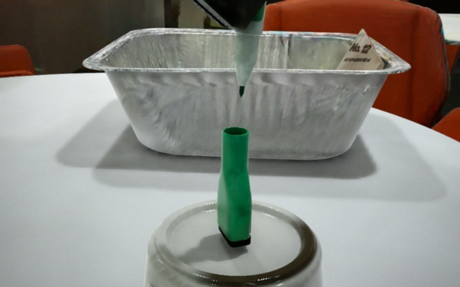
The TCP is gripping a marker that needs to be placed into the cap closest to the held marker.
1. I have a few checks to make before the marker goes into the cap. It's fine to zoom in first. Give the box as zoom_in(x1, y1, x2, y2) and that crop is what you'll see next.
zoom_in(170, 30, 310, 170)
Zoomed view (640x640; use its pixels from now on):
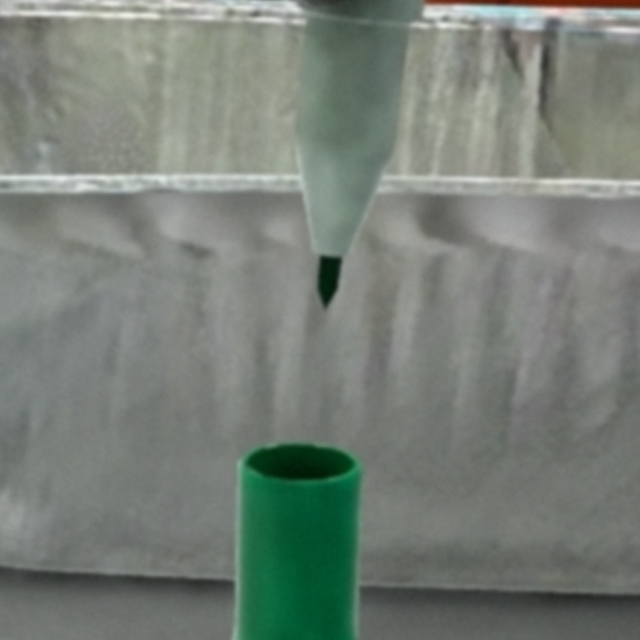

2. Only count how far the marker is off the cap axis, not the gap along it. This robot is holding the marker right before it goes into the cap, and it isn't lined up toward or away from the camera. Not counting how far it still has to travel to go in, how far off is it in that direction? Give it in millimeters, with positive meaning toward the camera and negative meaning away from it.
-1 mm

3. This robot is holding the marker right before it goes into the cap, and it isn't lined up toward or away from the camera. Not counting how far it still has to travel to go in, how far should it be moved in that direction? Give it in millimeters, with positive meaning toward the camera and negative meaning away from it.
+1 mm

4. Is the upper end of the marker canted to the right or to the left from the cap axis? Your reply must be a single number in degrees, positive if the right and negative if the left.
5

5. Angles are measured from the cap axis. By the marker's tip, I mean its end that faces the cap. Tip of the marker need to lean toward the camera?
No

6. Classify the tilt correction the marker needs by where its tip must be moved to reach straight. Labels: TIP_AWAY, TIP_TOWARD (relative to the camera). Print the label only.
TIP_AWAY

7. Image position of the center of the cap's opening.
(300, 462)

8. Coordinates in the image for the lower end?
(324, 311)

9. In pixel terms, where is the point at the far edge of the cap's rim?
(301, 444)

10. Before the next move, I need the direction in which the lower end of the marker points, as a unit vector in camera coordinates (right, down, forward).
[-0.11, 0.94, 0.31]

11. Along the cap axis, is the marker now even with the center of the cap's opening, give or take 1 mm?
no

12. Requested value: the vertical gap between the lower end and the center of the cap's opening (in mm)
13

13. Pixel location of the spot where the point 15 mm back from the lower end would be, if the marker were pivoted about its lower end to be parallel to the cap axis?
(330, 135)

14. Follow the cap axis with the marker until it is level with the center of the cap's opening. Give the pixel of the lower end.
(320, 459)
